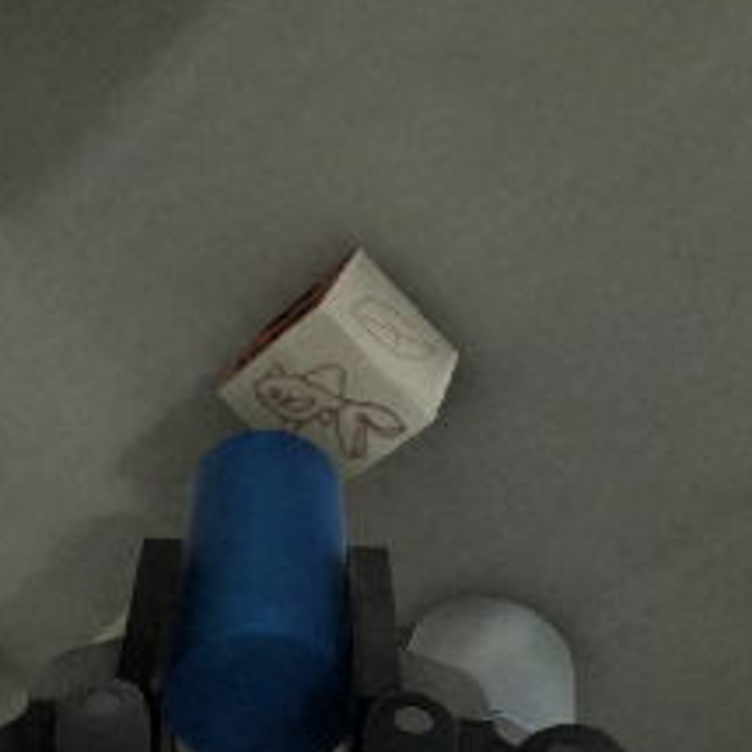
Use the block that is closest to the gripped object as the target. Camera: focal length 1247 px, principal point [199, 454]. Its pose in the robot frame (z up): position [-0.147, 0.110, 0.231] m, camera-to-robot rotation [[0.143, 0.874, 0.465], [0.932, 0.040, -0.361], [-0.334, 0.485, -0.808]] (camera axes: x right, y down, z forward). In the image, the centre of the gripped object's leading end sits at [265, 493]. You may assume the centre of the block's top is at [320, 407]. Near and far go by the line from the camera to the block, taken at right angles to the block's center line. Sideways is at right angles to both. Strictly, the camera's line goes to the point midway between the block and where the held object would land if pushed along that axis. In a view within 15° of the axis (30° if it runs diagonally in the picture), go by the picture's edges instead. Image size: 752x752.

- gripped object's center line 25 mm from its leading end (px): [263, 570]
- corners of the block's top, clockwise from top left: [213, 393], [320, 302], [434, 422], [320, 503]
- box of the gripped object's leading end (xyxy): [190, 427, 342, 555]
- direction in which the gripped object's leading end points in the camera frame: [0.06, -0.51, 0.86]
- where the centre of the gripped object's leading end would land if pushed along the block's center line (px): [276, 475]
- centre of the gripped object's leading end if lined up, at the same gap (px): [310, 424]
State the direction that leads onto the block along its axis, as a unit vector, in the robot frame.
[0.00, 0.00, -1.00]
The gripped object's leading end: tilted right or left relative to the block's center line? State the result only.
left
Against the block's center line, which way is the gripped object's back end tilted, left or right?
right
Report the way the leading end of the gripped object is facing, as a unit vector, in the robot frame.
[-0.03, -0.27, -0.96]
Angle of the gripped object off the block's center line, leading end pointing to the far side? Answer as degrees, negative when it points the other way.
7
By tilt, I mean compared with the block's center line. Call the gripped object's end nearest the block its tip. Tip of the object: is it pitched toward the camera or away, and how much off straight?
Away, 7°
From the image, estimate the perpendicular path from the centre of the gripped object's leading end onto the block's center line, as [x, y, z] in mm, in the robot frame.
[-15.3, 10.5, 0.0]
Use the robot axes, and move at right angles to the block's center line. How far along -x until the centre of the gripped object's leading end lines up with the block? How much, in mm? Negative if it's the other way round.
15.3
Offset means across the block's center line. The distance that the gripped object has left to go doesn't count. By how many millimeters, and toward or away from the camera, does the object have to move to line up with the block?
18.6 mm toward the camera.
